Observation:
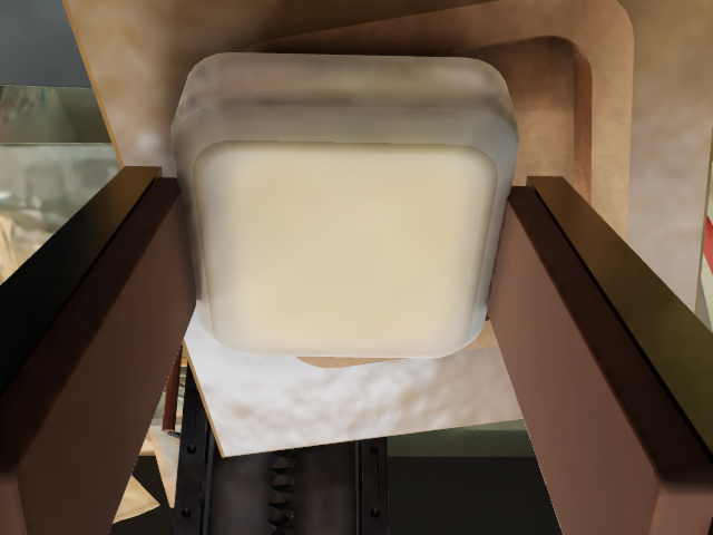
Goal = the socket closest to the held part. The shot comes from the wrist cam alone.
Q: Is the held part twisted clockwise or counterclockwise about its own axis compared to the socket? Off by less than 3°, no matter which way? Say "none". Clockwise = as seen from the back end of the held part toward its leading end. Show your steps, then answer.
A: Across its leading end, its midline runs from [197, 183] to [490, 191]
Matched to the socket, that would run from [202, 205] to [491, 168]
So it's rolled about 11° clockwise
Answer: Clockwise
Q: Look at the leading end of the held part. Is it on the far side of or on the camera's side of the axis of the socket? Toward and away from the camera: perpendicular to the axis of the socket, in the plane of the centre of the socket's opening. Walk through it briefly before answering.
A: Leading end at [344, 187], socket at [438, 204]
Gap along the axis ≈ 3.8 mm
Pushed straight in, it lands at [344, 173]
Its miss has a component of 44.4 px towards the camera
Scale that way ≈ 7.4 px/mm
Offset = 44.4 / 7.4 = 6.0 mm
Answer: Camera's side
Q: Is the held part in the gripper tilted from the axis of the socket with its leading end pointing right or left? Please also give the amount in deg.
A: Right, 2°
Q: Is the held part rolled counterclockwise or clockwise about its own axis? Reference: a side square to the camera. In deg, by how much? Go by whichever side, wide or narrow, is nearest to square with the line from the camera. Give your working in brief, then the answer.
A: Across its leading end, its midline runs from [197, 183] to [490, 191]
Square to the camera, that would run from [197, 184] to [490, 190]
So it's rolled about 0°
Answer: 0°
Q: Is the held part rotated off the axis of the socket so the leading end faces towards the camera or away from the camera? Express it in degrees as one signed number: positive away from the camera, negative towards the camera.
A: -9
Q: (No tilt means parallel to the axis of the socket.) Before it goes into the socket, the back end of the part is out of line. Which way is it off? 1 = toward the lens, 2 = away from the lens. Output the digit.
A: 2
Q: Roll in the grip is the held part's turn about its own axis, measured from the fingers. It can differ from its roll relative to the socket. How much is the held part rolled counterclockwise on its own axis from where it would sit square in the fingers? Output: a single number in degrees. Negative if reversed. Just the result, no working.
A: 0
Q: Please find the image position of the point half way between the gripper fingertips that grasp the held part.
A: [343, 245]
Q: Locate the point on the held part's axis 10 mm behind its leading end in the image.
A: [343, 242]
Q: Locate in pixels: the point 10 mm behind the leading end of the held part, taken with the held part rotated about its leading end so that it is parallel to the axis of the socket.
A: [345, 230]
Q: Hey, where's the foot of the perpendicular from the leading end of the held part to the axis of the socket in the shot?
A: [442, 219]
